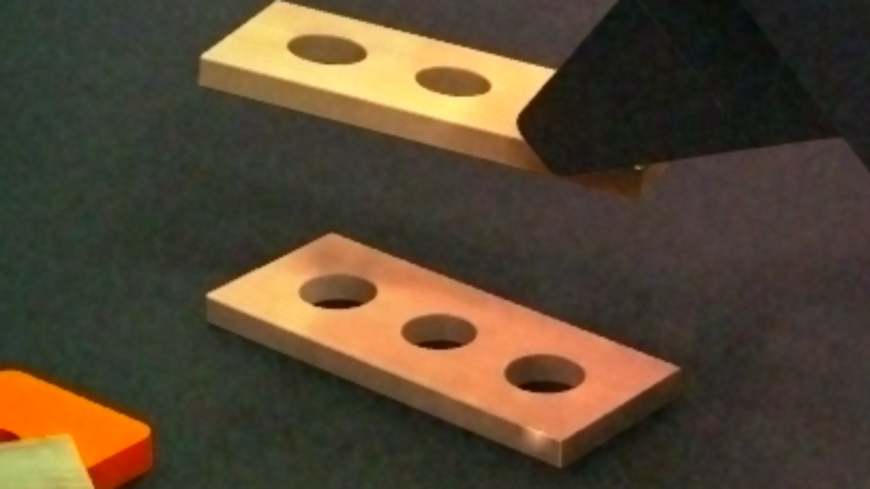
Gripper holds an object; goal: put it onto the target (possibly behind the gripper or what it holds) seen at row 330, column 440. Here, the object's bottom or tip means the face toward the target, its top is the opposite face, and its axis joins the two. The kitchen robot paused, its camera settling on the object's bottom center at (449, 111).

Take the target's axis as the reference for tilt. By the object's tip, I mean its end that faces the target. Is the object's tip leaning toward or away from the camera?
It's leaning toward the camera.

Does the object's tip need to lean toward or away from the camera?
It needs to lean away from the camera.

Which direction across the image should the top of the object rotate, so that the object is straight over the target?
Left

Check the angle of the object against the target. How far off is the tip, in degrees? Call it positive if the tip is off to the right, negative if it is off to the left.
-6°

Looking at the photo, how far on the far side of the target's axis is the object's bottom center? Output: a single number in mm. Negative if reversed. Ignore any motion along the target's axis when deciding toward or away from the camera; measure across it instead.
+13.6

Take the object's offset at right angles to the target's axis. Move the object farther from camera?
No

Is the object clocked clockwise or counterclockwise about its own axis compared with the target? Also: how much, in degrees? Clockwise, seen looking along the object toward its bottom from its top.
counterclockwise, 19°

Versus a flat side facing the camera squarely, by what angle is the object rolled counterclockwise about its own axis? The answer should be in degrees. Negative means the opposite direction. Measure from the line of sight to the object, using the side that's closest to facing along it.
-18

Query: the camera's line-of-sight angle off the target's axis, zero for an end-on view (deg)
62°

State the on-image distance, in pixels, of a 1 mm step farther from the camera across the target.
3.1

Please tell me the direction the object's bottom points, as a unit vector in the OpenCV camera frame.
[-0.15, 0.89, 0.43]

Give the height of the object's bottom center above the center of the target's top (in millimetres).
30.4 mm

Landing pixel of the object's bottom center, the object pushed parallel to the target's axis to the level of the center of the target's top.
(447, 289)
